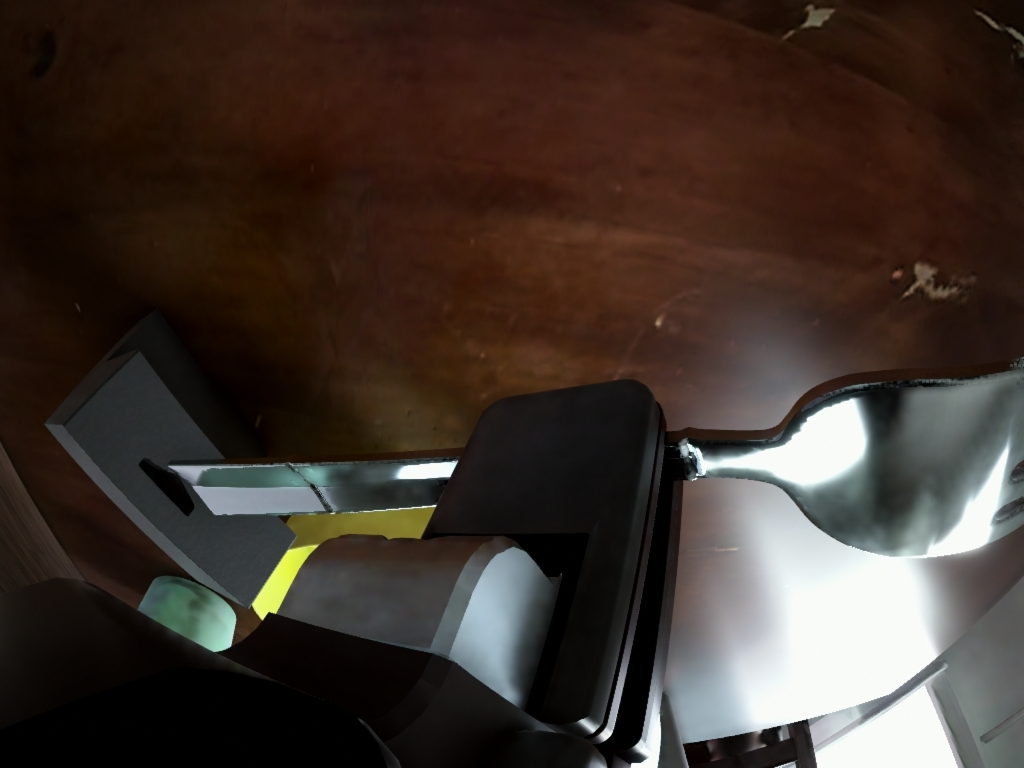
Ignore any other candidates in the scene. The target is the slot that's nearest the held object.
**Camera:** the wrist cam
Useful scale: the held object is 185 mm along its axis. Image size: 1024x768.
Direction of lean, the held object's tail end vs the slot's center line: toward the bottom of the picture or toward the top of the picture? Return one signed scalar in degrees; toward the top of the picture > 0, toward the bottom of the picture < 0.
6

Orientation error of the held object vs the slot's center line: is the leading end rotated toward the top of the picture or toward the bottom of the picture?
down

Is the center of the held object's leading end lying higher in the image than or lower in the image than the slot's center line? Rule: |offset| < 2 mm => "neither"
neither

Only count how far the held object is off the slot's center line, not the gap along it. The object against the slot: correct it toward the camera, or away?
away

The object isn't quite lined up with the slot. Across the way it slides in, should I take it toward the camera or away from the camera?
away

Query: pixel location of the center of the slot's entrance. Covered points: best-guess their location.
(170, 483)

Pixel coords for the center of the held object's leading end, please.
(192, 486)

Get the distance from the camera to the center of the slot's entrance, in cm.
15.8 cm

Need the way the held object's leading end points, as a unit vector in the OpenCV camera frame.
[-0.86, 0.15, 0.48]

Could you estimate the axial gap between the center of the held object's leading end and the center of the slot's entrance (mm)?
23.9

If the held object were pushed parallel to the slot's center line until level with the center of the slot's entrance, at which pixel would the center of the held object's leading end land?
(160, 478)

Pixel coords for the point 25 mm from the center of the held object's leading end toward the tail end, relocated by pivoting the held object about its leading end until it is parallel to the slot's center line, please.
(239, 497)
